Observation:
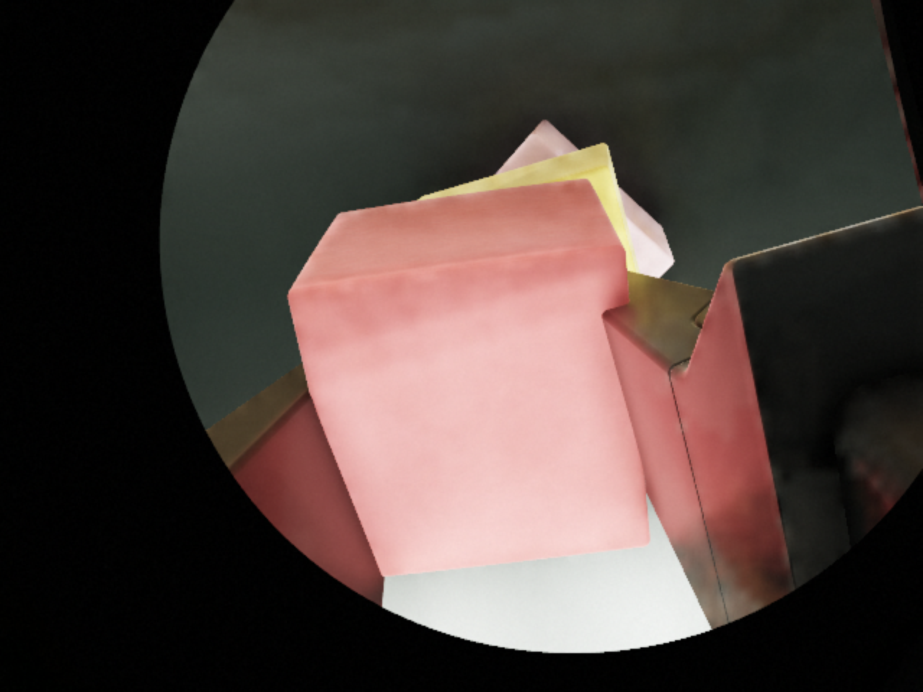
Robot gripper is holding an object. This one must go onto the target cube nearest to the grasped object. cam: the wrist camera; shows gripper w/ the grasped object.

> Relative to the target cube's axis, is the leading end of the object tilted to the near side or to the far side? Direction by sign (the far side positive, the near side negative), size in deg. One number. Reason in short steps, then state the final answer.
Leading end at [478, 316]
30 mm back along its center line: [477, 408]
If it were straight, that would be at [445, 388]
The difference has a component of 8.2 px to the far side
At about 8.18 px/mm, that's 8.2 / 8.18 = 1.0 mm
Its rear end leans asin(1.0 / 30) = 2° that way, so its leading end points to the near side
Answer: -2
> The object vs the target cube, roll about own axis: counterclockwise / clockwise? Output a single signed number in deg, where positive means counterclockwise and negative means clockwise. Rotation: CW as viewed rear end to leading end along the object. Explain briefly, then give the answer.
Across its leading end, its midline runs from [358, 331] to [602, 300]
Matched to the target cube, that would run from [363, 349] to [598, 281]
So it's rolled about 9° clockwise
Answer: -9
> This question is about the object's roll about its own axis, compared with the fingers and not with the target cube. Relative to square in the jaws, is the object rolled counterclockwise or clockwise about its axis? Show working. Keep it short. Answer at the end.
Across its leading end, its midline runs from [358, 331] to [602, 300]
Square in the fingers, that would run from [363, 349] to [598, 282]
So it's rolled about 9° clockwise
Answer: Clockwise
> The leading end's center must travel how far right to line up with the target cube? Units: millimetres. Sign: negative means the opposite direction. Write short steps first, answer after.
Leading end at [478, 316], target cube at [521, 311]
Gap along the axis ≈ 3.9 mm
Pushed straight on, it lands at [482, 309]
Its miss has a component of 37.8 px left
Scale that way ≈ 6.77 px/mm
Offset = 37.8 / 6.77 = 5.6 mm
Answer: 5.6
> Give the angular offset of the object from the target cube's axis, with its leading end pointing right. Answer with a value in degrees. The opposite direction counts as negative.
-8
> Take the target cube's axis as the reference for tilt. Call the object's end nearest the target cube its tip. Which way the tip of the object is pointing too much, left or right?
It points too much to the left.
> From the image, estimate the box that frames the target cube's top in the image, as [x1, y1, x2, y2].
[374, 162, 668, 443]
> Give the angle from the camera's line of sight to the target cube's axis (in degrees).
16
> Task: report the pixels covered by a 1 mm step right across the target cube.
6.8
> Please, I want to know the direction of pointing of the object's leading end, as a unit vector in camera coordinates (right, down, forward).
[0.02, -0.38, 0.93]
